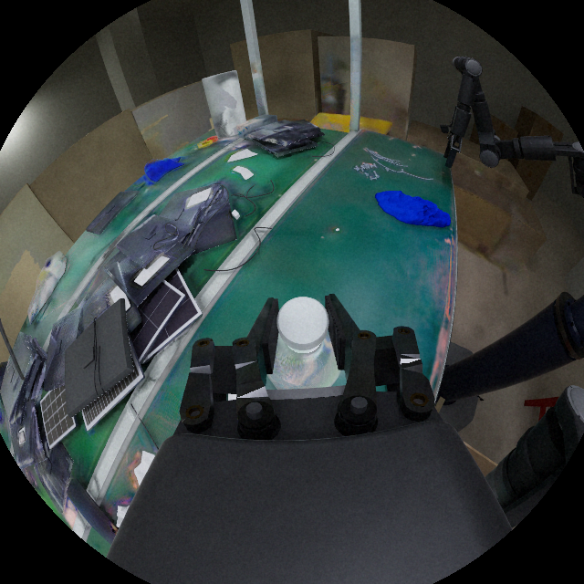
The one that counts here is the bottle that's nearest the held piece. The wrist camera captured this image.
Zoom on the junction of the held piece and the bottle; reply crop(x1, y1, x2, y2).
crop(240, 280, 340, 380)
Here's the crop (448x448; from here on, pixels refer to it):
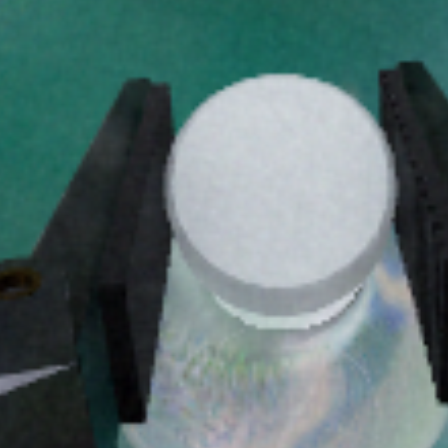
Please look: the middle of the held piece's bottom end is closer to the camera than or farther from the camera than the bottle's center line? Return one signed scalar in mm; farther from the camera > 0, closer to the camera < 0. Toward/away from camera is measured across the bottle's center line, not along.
+2
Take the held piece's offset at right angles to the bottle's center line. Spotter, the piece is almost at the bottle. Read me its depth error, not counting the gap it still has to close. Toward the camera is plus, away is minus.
-2 mm
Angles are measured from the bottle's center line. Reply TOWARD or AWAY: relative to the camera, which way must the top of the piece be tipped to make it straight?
AWAY
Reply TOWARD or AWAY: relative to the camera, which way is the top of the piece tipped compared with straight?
TOWARD
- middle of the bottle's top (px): (284, 247)
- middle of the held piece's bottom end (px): (281, 209)
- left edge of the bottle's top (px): (198, 256)
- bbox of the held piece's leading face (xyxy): [173, 107, 390, 318]
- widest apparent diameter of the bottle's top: 171 px
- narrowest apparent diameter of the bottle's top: 160 px
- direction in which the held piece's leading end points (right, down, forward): [0.06, 0.40, 0.91]
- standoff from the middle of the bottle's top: 14 mm
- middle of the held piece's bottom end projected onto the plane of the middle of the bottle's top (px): (284, 238)
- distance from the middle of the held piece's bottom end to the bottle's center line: 2 mm
